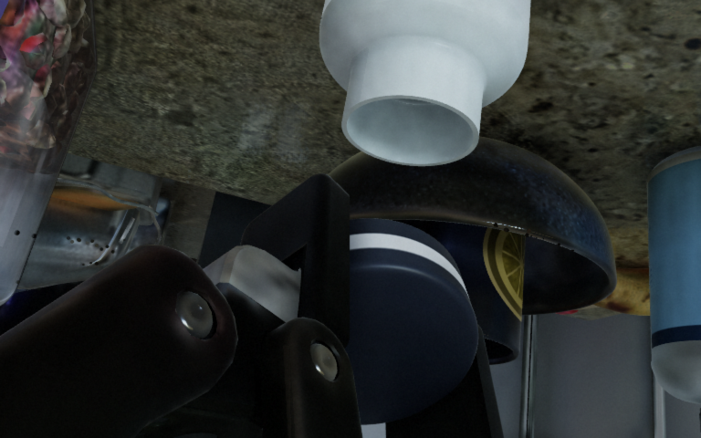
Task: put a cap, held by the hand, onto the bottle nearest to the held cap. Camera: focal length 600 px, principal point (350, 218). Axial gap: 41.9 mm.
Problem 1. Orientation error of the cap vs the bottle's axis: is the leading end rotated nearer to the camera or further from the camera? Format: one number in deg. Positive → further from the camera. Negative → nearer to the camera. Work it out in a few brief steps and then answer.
If it were straight, the cap would be seen about 77° from end-on
It's seen about 40° from end-on
Its back end leans 77 - 40 = 37° nearer to the camera, so its leading end points further from the camera
Answer: 37
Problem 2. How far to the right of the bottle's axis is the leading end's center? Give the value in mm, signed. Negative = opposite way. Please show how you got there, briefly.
Leading end at (362, 301), bottle at (409, 134)
Gap along the axis ≈ 41.9 mm
Pushed straight on, it lands at (390, 119)
Its miss has a component of 20.7 px to the left
Scale that way ≈ 4.42 px/mm
Offset = 20.7 / 4.42 = 4.7 mm
Answer: -4.7
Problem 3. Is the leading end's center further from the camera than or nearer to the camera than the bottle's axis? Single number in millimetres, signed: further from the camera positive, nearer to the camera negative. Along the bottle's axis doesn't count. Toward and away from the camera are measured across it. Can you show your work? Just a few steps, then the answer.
Leading end at (362, 301), bottle at (409, 134)
Gap along the axis ≈ 41.9 mm
Pushed straight on, it lands at (390, 119)
Its miss has a component of 12.0 px nearer to the camera
Scale that way ≈ 2.26 px/mm
Offset = 12.0 / 2.26 = 5.3 mm
Answer: -5.3
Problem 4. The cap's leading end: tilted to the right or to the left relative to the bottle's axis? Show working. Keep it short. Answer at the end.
Leading end at (362, 301)
10 mm back along its center line: (367, 337)
If it were straight, that would be at (355, 352)
The difference has a component of 10.5 px to the right
At about 5.33 px/mm, that's 10.5 / 5.33 = 2.0 mm
Its back end leans asin(2.0 / 10) = 12° that way, so its leading end points to the left
Answer: Left
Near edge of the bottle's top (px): (415, 96)
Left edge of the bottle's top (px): (341, 125)
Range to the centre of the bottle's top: 14.0 cm
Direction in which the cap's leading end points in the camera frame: [-0.07, -0.53, 0.84]
